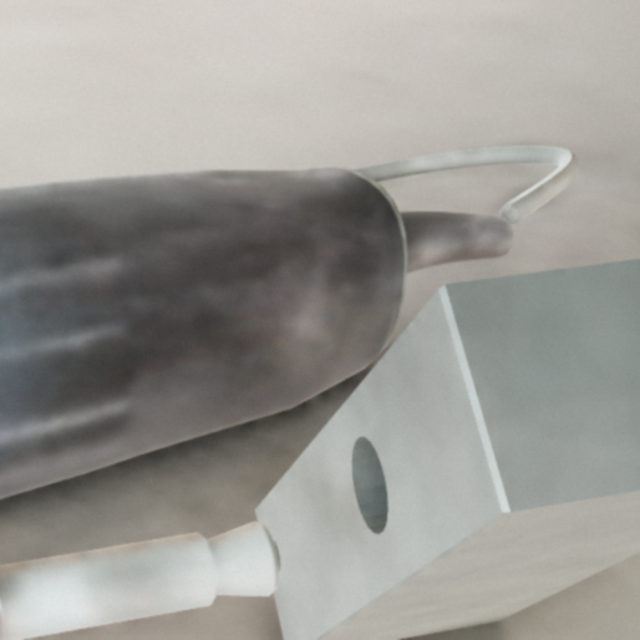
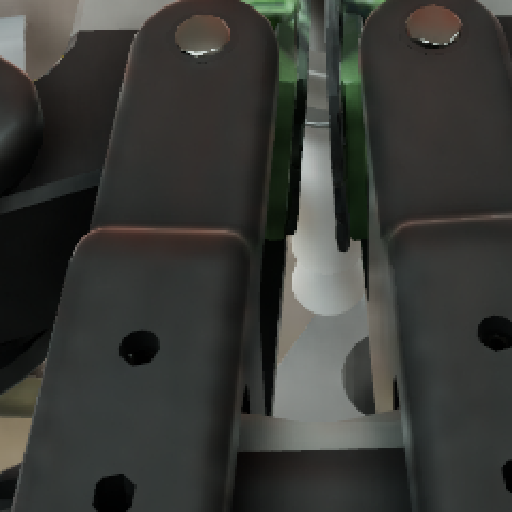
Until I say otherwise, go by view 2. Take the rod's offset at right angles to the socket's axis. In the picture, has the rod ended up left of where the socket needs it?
Yes

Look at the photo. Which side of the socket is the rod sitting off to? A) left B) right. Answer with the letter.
A

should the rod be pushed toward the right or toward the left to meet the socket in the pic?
toward the right

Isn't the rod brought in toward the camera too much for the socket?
No
